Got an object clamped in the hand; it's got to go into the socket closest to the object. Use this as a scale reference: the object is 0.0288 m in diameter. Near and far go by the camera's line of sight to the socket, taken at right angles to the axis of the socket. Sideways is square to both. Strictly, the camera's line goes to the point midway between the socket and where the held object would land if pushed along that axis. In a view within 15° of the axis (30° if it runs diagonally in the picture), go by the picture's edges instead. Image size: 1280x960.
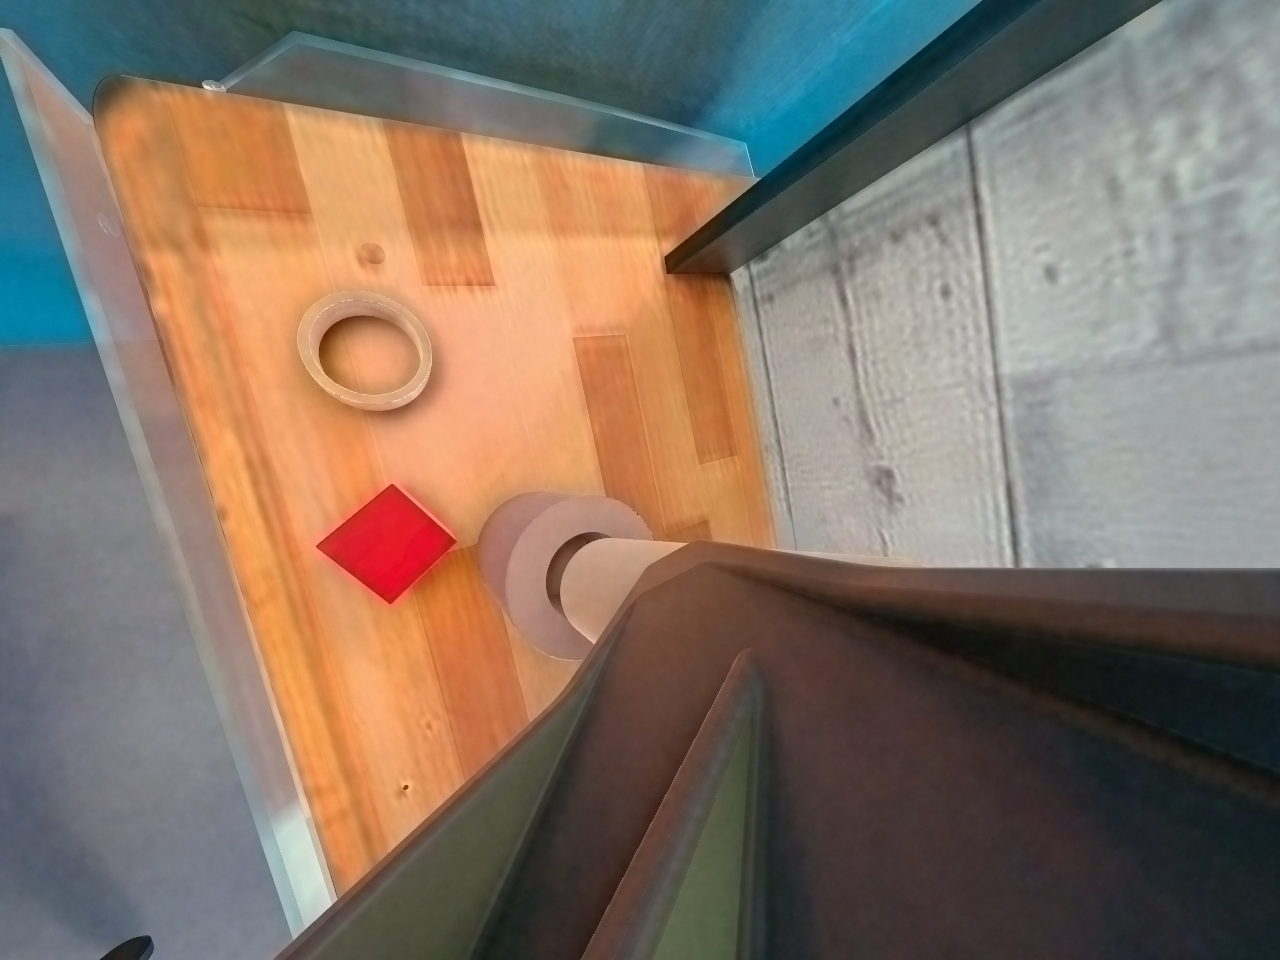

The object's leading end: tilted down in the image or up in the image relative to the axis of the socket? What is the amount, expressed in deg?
2 deg down

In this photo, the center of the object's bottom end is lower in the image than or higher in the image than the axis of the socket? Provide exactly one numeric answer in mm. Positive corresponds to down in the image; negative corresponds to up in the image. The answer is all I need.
+0.2

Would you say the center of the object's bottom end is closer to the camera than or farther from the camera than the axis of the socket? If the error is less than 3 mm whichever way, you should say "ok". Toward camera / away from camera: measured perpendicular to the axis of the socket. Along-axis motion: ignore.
ok

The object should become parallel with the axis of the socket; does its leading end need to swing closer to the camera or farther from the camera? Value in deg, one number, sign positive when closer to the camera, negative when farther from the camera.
+7

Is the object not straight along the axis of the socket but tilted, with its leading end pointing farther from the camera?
Yes

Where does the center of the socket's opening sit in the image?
(590, 577)

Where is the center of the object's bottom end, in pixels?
(607, 587)

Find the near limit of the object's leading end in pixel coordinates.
(565, 565)

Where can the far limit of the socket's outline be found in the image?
(625, 595)

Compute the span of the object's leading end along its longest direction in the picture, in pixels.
102

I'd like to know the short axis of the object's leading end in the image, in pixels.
91

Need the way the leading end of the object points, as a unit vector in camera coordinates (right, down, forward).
[-0.41, 0.10, 0.91]

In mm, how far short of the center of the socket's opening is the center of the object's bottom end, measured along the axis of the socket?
14.4 mm

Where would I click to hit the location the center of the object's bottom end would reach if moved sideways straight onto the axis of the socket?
(609, 587)

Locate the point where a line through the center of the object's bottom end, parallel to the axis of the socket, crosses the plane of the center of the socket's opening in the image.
(589, 577)

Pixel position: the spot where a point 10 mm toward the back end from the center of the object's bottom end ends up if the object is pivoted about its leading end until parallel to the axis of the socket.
(623, 595)
